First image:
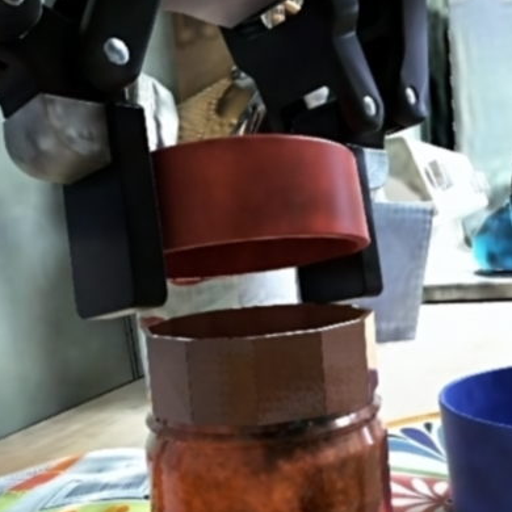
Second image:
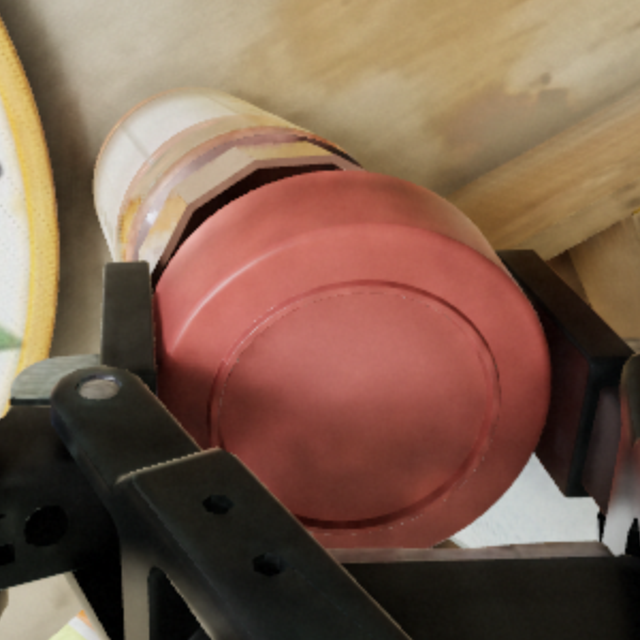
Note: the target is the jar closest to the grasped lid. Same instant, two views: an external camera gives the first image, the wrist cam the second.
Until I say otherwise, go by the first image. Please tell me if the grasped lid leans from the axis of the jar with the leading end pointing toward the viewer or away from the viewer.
toward
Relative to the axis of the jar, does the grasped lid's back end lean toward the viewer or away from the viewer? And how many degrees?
away, 11°
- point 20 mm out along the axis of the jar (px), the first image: x=249, y=225
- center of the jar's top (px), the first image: x=257, y=318
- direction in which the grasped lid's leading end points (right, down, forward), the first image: [0.12, 0.99, -0.09]
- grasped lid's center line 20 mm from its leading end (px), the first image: x=229, y=170
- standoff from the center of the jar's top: 12.5 mm
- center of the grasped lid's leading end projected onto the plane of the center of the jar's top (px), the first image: x=244, y=318
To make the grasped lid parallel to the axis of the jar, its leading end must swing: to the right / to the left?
left
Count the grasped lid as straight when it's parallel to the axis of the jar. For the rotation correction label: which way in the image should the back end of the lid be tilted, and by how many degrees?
Right, 2°
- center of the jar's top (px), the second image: x=297, y=302
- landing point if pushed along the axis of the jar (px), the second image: x=303, y=319
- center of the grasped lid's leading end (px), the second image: x=326, y=343
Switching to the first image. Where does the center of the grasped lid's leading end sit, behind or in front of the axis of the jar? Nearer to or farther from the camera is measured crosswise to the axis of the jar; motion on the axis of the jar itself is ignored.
behind
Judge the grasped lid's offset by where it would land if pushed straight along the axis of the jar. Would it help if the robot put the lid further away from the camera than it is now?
No
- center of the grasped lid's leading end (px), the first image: x=239, y=260
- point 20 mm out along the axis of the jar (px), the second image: x=335, y=339
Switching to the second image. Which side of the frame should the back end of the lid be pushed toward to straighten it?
Right
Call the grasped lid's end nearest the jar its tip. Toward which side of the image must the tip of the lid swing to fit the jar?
Left
